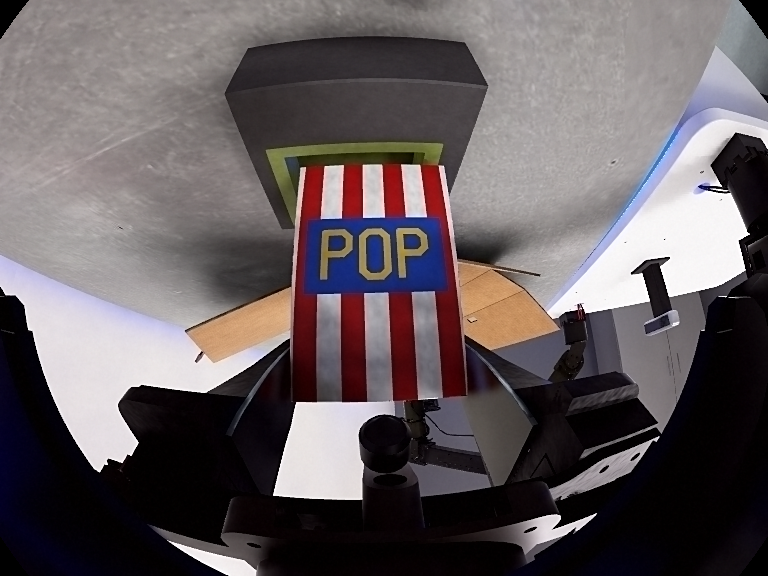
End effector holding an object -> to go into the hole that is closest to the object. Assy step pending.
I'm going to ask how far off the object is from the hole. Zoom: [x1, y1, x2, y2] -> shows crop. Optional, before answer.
[200, 70, 550, 420]
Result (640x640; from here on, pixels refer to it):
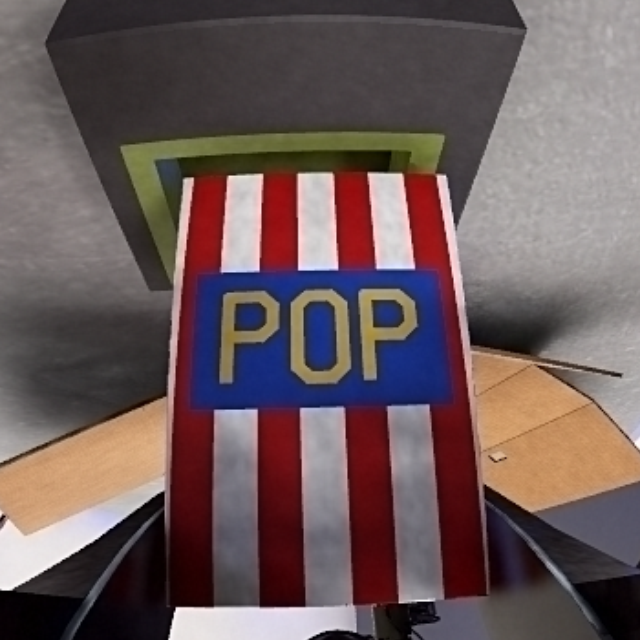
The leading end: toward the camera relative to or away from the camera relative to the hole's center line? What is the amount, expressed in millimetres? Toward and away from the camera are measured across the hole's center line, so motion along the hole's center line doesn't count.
toward, 3 mm
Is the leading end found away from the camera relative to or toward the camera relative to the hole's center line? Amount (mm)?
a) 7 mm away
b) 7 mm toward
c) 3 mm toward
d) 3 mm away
c
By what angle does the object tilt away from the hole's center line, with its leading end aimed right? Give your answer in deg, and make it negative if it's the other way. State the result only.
1
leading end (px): [314, 236]
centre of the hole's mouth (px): [285, 217]
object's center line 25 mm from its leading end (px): [316, 312]
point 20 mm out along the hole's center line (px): [286, 272]
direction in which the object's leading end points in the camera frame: [-0.04, -0.94, 0.34]
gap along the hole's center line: 10 mm
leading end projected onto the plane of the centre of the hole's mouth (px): [313, 209]
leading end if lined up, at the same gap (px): [285, 243]
